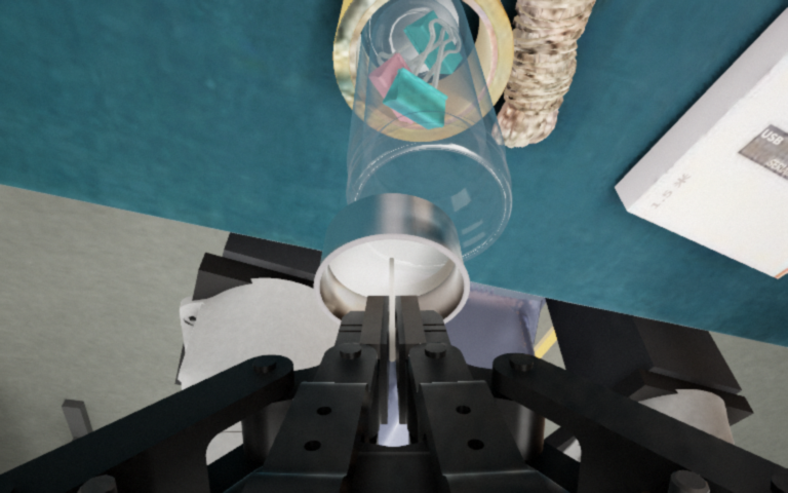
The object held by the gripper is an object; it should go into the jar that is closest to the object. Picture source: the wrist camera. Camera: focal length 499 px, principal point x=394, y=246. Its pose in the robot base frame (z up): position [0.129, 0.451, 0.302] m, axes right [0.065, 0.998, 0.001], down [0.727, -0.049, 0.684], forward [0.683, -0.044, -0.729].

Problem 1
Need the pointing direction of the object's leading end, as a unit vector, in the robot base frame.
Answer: [-0.02, -0.01, -1.00]
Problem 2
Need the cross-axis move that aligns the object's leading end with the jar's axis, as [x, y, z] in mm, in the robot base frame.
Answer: [-1.9, 14.4, 0.0]
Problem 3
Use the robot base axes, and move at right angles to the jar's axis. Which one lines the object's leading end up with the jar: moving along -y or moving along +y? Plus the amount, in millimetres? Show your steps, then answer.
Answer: Move right ≈ 14.4 mm, along [0.01, 1.00, 0.00]
Move farther from the camera ≈ -2.1 mm, along [1.00, -0.01, 0.00]
y: 14.4 × 1.0 + -2.1 × -0.01 = 14.4 mm
Answer: +y, 14.4 mm
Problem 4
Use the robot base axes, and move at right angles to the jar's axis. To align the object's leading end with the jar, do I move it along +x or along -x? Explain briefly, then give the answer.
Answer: Move right ≈ 14.4 mm, along [0.01, 1.00, 0.00]
Move farther from the camera ≈ -2.1 mm, along [1.00, -0.01, 0.00]
x: 14.4 × 0.01 + -2.1 × 1.0 = -2.0 mm
Answer: -x
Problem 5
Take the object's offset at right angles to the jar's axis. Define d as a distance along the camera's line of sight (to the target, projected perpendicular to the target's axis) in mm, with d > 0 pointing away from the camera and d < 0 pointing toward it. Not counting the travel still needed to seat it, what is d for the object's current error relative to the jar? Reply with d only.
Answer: 2.1
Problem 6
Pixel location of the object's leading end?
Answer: x=391, y=245
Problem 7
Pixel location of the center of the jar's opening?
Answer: x=429, y=213
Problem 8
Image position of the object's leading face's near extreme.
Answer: x=387, y=192
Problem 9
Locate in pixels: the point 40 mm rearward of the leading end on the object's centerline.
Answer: x=392, y=338
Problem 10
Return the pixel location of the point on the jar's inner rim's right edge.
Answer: x=503, y=209
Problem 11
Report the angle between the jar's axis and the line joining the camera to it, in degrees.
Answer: 40 degrees
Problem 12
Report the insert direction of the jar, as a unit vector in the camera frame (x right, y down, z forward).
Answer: [0.00, -0.68, 0.73]
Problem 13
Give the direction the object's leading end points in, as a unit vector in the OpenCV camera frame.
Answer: [-0.01, -0.70, 0.72]
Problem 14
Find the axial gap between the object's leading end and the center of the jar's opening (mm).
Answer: 14.7 mm
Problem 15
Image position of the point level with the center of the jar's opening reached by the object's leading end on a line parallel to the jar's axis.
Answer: x=391, y=218
